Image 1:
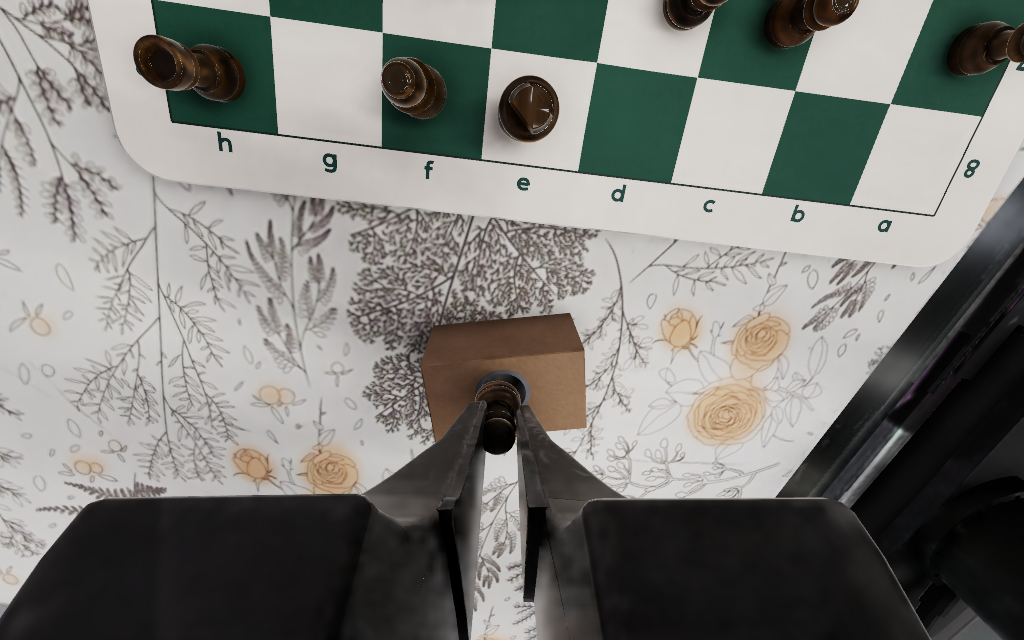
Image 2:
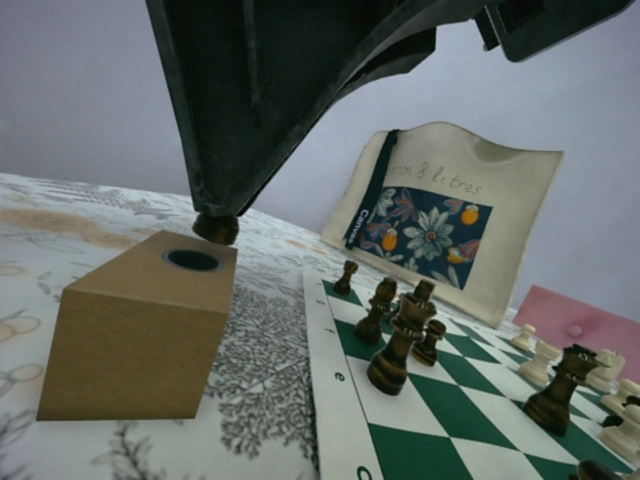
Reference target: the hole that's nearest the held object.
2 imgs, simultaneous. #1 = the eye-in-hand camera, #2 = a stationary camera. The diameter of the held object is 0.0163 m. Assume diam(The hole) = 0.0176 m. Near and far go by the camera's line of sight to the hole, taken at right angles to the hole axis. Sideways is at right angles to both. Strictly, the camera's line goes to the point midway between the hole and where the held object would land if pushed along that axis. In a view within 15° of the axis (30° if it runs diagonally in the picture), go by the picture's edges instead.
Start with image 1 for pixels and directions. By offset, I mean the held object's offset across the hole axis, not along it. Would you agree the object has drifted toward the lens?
Yes

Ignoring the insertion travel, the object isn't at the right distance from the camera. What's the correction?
Move it farther from the camera.

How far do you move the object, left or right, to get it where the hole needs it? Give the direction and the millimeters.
2 mm right

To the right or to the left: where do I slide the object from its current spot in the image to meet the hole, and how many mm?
To the right, 2 mm

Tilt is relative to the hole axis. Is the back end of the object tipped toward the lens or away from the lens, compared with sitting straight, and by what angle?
Toward the lens, 7.1°

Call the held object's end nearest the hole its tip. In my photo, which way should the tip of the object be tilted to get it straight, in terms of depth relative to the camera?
Toward the camera

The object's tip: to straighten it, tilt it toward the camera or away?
Toward, by 7.1°.
